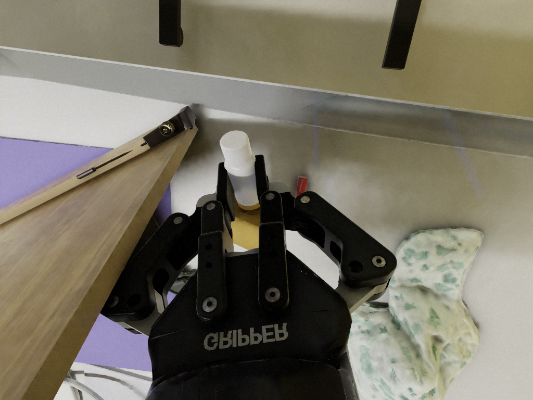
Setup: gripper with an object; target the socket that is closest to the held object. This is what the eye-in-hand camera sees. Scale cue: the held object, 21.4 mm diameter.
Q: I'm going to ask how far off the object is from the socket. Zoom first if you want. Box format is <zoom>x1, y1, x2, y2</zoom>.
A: <zoom>190, 120, 310, 240</zoom>
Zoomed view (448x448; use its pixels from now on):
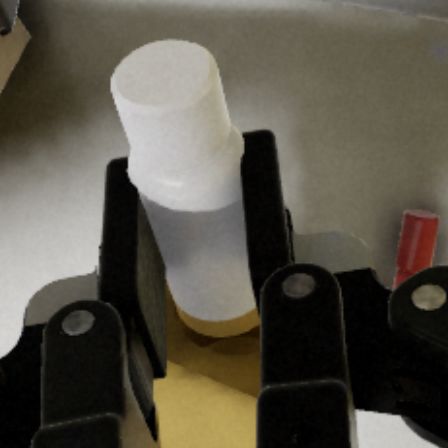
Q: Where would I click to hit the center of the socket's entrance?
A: [236, 303]
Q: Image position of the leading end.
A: [228, 299]
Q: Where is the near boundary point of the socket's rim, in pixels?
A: [239, 355]
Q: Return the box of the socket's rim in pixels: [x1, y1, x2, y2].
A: [173, 255, 299, 355]
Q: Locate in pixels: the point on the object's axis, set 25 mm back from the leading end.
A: [206, 223]
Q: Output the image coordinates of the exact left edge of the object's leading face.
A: [179, 306]
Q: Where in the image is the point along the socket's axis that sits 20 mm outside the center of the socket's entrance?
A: [233, 240]
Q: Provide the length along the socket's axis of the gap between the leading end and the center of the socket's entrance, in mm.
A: 2
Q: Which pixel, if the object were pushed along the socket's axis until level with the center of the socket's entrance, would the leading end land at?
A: [228, 304]
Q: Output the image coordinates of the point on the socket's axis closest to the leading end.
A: [236, 298]
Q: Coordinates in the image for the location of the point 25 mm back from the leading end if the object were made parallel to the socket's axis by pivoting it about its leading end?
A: [223, 218]
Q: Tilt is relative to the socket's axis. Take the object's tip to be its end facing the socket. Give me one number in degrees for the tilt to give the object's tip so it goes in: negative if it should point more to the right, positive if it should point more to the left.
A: +8°
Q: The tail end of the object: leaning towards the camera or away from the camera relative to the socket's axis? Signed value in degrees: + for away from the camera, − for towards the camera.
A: -2
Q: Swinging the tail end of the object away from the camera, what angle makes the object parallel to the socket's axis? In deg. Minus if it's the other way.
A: 2
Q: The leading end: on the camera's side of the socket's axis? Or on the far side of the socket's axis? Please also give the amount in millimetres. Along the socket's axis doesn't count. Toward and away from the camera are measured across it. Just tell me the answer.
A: 0 mm
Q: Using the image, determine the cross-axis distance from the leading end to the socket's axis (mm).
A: 2
